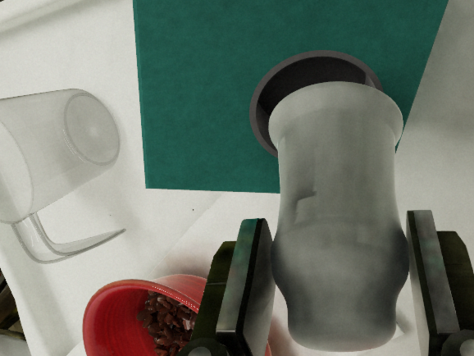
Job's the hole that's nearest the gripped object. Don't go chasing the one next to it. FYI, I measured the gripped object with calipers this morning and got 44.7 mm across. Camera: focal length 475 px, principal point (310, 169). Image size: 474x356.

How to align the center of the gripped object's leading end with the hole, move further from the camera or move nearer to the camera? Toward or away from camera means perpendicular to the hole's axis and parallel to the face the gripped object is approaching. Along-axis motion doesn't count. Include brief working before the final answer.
Leading end at (335, 126), hole at (317, 113)
Gap along the axis ≈ 16.6 mm
Pushed straight in, it lands at (327, 100)
Its miss has a component of 10.0 px nearer to the camera
Scale that way ≈ 2.29 px/mm
Offset = 10.0 / 2.29 = 4.4 mm
=> Further
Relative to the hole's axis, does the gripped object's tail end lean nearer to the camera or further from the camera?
Further
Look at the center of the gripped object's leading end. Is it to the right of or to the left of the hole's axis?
Right
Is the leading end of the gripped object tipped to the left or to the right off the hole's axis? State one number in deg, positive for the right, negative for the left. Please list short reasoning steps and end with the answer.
Leading end at (335, 126)
50 mm back along its center line: (339, 267)
If it were straight, that would be at (367, 236)
The difference has a component of 34.9 px to the left
At about 3.72 px/mm, that's 34.9 / 3.72 = 9.4 mm
Its tail end leans asin(9.4 / 50) = 11° that way, so its leading end points to the right
=> 11
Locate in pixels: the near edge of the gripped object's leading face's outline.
(320, 81)
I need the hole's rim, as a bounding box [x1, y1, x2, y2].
[255, 56, 378, 161]
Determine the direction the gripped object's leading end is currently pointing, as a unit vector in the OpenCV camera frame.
[0.00, -0.84, 0.54]
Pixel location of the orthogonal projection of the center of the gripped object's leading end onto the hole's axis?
(324, 139)
